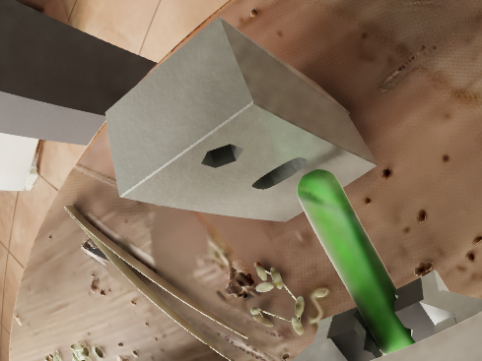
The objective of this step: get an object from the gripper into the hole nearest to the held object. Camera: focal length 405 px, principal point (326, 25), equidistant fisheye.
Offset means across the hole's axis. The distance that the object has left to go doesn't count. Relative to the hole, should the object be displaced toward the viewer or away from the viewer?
Toward the viewer
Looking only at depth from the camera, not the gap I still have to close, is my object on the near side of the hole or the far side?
It's on the far side.
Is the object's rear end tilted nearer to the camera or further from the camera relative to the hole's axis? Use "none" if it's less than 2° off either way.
Further
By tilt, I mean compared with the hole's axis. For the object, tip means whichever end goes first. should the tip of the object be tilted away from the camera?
yes
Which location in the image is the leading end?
(310, 172)
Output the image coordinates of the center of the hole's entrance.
(280, 174)
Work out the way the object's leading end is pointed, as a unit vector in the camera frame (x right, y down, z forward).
[-0.43, -0.76, 0.49]
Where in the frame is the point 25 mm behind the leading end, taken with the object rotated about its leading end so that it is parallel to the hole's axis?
(342, 235)
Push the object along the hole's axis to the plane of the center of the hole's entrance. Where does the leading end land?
(306, 165)
